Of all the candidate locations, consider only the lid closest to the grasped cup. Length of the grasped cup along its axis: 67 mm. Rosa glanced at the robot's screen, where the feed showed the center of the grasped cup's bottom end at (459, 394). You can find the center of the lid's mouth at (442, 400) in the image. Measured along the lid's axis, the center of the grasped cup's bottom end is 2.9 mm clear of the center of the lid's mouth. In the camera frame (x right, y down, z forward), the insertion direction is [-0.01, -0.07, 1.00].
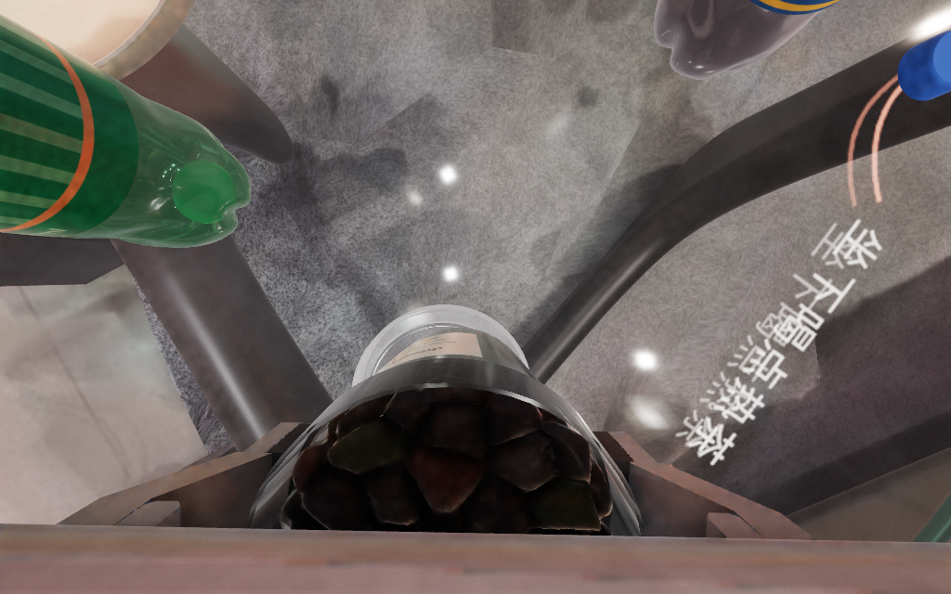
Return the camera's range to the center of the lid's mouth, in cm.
12.9 cm
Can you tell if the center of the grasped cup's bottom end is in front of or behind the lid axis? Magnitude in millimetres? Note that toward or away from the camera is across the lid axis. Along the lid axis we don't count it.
In front, 5 mm
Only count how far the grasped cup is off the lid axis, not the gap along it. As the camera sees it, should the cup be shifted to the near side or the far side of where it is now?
the far side
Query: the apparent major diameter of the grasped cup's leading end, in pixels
139 px
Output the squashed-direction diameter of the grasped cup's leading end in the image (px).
131 px
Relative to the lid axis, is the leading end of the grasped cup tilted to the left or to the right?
Left
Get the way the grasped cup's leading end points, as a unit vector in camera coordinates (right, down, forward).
[-0.02, -0.14, 0.99]
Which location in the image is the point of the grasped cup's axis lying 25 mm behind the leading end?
(456, 432)
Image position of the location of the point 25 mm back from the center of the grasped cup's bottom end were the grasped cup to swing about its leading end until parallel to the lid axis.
(455, 426)
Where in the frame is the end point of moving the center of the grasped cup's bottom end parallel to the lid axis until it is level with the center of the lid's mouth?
(459, 391)
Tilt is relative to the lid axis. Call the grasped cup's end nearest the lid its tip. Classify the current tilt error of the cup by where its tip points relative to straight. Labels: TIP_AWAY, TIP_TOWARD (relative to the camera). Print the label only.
TIP_TOWARD
